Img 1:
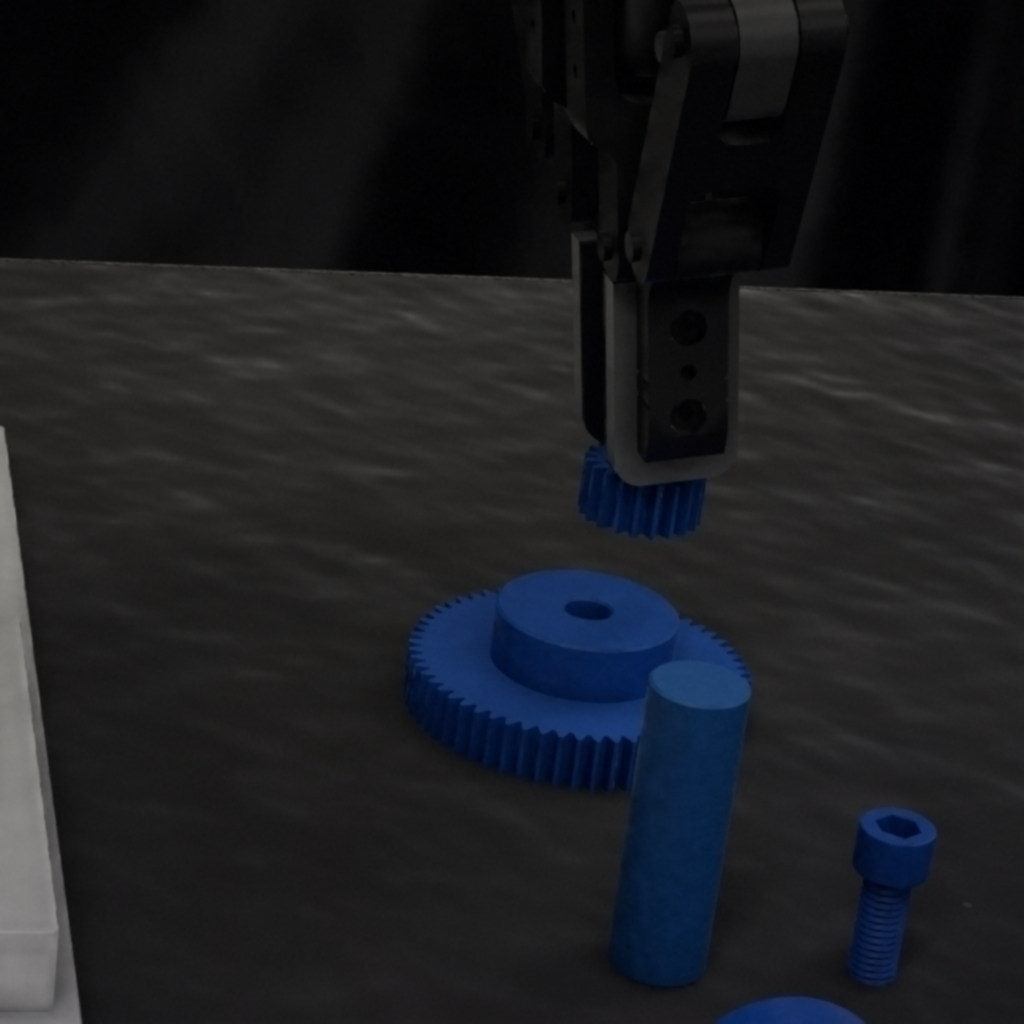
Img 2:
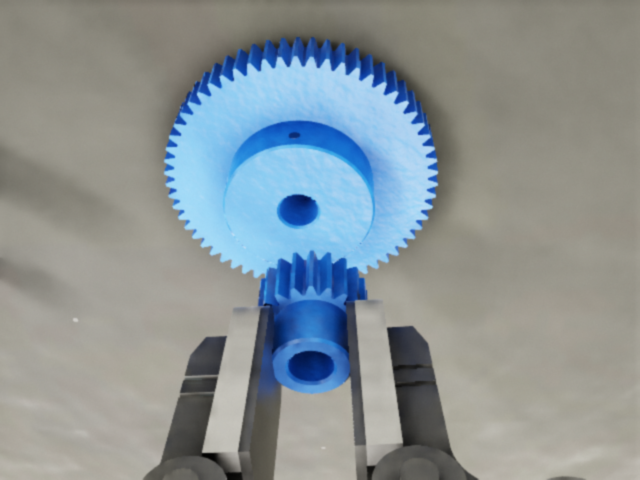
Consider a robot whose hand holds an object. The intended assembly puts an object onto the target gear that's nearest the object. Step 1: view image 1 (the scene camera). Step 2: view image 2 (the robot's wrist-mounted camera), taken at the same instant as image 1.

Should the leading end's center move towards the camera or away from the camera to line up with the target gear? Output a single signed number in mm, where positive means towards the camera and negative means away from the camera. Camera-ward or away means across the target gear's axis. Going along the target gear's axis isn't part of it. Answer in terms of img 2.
7.4

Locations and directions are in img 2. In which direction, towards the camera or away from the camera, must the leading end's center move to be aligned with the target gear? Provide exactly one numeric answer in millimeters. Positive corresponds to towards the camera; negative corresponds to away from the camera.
7.4

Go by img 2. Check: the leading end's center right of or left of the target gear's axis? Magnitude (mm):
4.1 mm right

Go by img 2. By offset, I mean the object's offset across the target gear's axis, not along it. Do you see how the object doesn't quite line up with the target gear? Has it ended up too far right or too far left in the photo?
It's ended up too far right.

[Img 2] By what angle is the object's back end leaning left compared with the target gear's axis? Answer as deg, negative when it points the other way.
-1
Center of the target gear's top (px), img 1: x=588, y=608
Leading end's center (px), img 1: x=638, y=514
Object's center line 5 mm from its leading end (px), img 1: x=642, y=488
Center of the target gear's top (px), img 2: x=298, y=211
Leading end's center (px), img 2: x=313, y=291
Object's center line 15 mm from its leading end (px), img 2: x=311, y=346
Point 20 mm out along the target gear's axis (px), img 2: x=293, y=273
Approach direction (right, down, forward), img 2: [0.02, -0.62, 0.78]
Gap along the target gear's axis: 16.9 mm
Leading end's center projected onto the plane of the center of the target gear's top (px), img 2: x=315, y=239
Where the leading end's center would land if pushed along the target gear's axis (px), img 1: x=625, y=600
